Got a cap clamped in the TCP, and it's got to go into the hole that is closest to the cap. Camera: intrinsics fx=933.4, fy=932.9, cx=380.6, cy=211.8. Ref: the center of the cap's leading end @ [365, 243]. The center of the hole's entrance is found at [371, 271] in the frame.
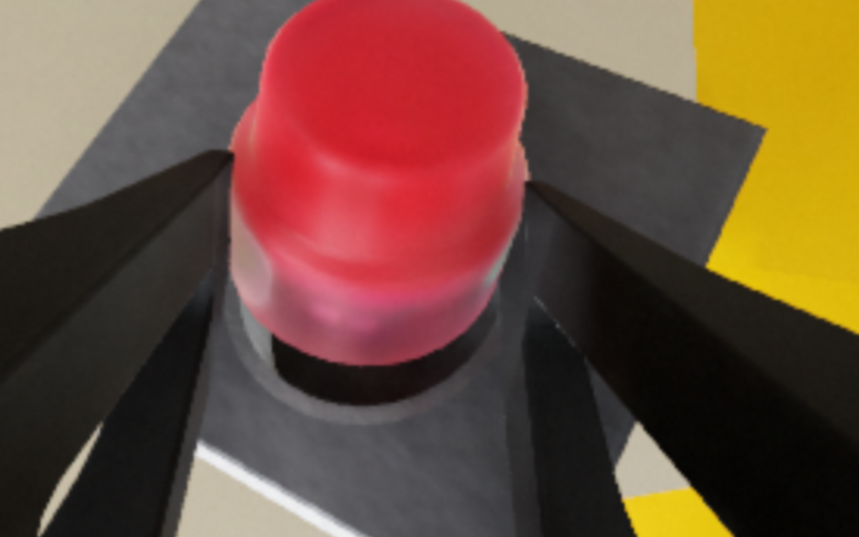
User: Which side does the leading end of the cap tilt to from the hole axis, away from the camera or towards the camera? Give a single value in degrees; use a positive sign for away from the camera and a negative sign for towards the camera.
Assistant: -8
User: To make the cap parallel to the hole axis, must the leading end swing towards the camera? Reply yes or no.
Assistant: no
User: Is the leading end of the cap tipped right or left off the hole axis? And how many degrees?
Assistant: 16° left
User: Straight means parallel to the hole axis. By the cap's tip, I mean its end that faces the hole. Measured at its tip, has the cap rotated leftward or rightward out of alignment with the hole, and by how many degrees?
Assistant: Leftward, 16°
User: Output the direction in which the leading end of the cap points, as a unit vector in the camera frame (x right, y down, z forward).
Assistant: [-0.11, 0.62, 0.77]
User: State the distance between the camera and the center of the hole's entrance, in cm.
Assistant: 12.3 cm
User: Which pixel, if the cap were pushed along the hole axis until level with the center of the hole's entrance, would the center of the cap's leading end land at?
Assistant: [373, 266]
